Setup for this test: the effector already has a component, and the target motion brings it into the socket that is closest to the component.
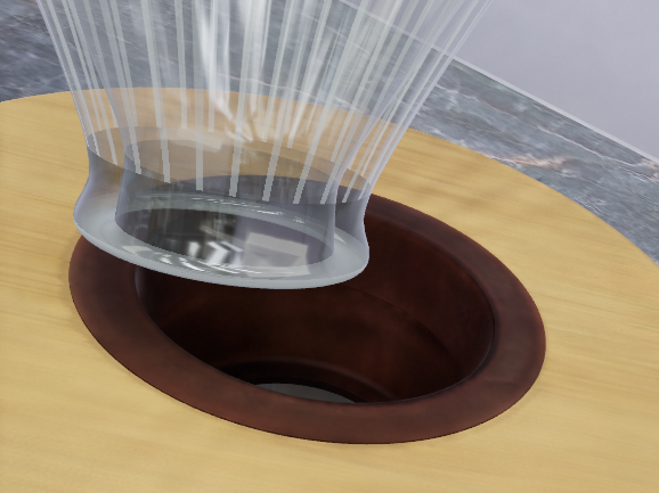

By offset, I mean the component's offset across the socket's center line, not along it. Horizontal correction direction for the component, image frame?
right
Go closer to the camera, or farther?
Farther.
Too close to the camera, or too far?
Too close.
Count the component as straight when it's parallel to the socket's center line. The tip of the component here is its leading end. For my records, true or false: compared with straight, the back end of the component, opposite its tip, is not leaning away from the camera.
False
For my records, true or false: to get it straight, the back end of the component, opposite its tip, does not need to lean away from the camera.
True
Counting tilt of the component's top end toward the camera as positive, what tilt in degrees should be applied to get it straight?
14.6°
